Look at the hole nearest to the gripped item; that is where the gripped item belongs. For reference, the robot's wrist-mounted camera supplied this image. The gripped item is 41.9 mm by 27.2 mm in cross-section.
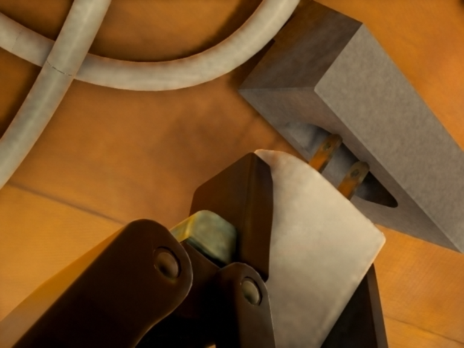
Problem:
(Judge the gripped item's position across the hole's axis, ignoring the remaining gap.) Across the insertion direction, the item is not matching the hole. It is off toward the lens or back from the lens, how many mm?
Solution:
Toward the lens, 18.7 mm.
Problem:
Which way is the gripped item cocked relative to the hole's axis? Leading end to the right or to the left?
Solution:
Left
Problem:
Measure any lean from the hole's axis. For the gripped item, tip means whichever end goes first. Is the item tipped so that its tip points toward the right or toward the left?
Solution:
Its tip points toward the left.
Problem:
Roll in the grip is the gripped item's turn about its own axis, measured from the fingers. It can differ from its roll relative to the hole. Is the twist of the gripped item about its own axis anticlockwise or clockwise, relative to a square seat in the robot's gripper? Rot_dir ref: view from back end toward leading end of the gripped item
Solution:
Anticlockwise
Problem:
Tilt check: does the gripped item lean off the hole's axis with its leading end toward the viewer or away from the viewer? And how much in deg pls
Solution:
2° away
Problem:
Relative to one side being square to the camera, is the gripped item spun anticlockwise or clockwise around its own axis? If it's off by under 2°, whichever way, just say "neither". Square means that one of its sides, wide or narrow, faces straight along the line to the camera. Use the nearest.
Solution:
Clockwise
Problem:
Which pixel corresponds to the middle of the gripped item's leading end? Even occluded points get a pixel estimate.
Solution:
(350, 149)
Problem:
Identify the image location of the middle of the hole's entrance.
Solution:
(340, 165)
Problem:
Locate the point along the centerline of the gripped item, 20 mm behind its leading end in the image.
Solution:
(312, 206)
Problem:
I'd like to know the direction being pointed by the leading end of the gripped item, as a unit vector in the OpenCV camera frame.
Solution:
[0.57, -0.80, 0.19]
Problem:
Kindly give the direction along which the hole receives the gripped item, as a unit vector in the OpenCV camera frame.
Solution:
[0.60, -0.78, 0.16]
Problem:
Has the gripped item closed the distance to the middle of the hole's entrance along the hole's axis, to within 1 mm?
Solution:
Yes
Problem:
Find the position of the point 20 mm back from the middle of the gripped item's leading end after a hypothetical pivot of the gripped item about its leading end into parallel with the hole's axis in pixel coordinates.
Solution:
(310, 205)
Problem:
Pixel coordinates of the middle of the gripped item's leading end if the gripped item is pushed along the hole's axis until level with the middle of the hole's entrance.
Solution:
(351, 148)
